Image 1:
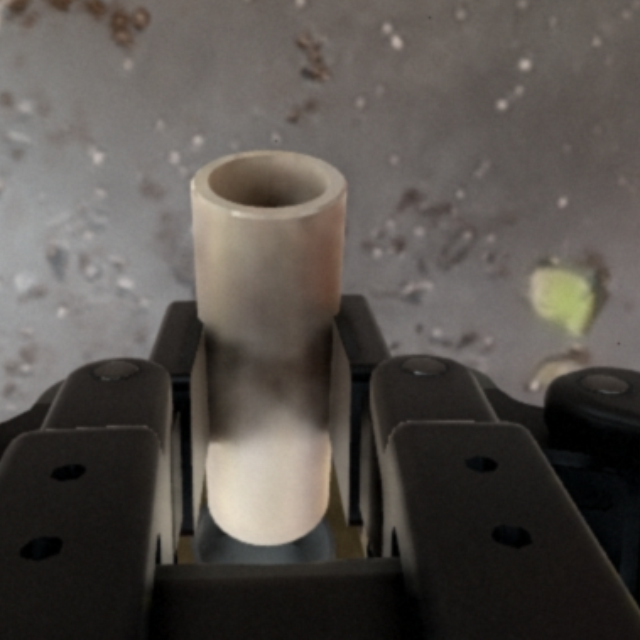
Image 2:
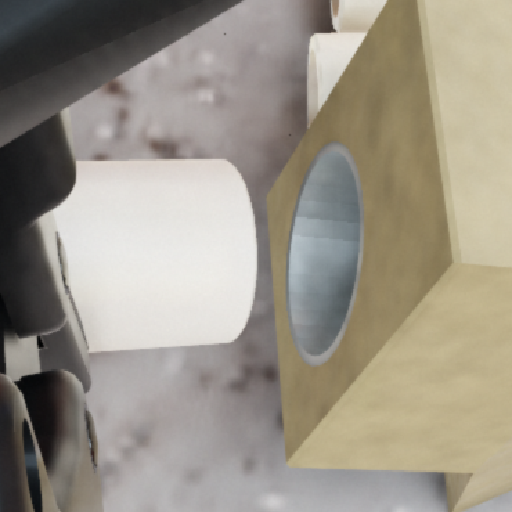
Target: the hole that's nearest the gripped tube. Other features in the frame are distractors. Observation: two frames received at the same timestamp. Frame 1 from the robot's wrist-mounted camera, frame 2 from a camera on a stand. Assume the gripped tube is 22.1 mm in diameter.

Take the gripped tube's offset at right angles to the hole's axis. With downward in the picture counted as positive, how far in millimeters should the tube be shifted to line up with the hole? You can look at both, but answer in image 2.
-1 mm

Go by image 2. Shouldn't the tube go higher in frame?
Yes

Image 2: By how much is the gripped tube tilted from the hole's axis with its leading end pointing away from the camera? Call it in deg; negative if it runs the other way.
3

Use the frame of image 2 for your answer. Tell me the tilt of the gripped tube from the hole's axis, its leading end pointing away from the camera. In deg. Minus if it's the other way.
3

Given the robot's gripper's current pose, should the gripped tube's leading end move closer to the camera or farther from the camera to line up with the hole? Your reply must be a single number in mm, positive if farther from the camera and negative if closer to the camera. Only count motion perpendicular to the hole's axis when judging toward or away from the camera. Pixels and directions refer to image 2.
0
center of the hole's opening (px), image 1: (264, 539)
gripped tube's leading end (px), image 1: (268, 496)
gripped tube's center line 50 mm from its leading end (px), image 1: (268, 264)
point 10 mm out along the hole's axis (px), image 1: (271, 504)
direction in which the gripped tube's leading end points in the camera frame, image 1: [-0.03, 0.87, 0.49]
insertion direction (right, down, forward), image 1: [-0.16, 0.86, 0.49]
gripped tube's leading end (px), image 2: (227, 250)
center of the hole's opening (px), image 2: (322, 253)
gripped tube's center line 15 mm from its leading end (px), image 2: (103, 255)
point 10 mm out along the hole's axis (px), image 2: (244, 245)
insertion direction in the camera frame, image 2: [0.89, 0.11, 0.45]
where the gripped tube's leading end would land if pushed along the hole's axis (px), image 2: (323, 259)
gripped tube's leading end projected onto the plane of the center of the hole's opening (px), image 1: (259, 540)
